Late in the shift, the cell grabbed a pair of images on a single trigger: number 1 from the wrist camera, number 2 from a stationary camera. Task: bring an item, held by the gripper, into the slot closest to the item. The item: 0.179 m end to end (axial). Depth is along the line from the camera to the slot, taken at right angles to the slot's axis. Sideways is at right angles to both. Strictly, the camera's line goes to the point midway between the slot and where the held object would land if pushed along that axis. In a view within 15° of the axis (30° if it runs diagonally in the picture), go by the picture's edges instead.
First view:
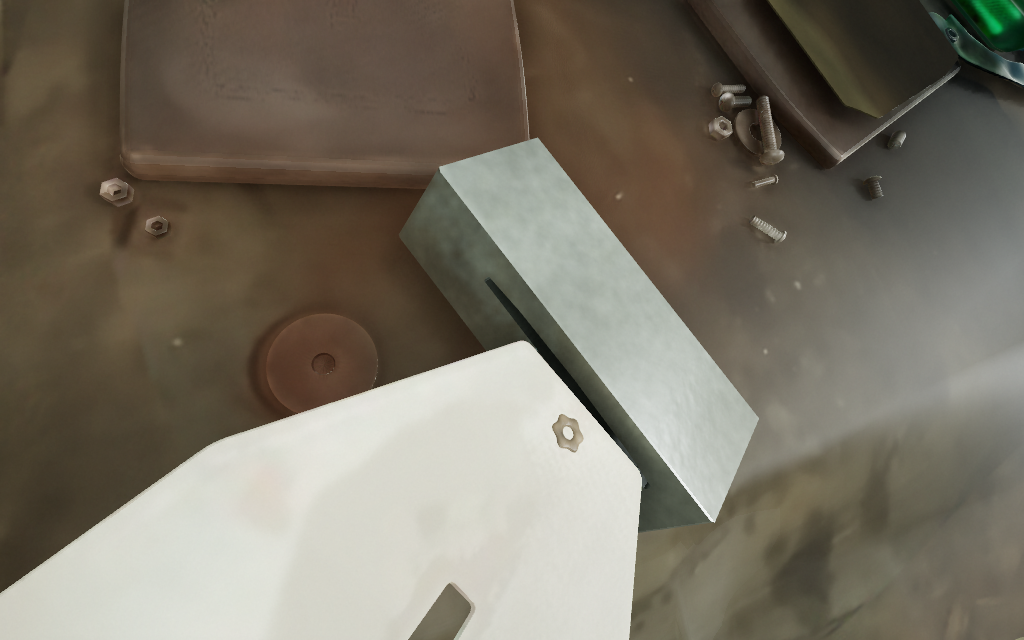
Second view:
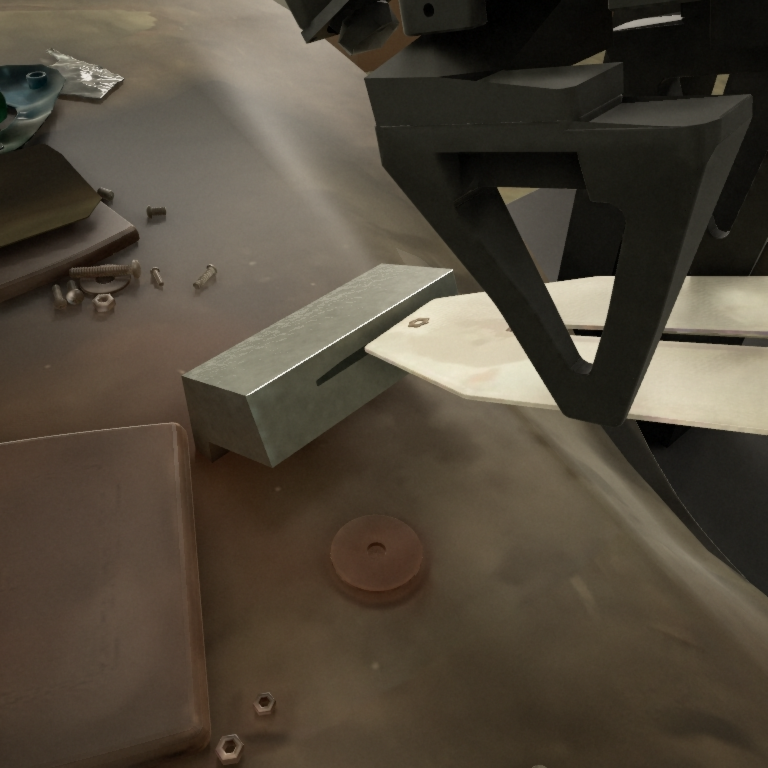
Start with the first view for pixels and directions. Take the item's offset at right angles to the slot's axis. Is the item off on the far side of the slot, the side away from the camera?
No
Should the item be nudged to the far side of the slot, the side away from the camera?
Yes
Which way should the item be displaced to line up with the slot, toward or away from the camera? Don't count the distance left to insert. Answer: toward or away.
away
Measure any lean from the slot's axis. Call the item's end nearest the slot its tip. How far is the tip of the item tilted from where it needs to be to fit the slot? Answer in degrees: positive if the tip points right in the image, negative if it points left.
-7°
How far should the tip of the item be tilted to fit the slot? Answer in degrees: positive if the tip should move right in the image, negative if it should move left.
+7°
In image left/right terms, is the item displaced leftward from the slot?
No
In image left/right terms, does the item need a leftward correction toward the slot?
Yes
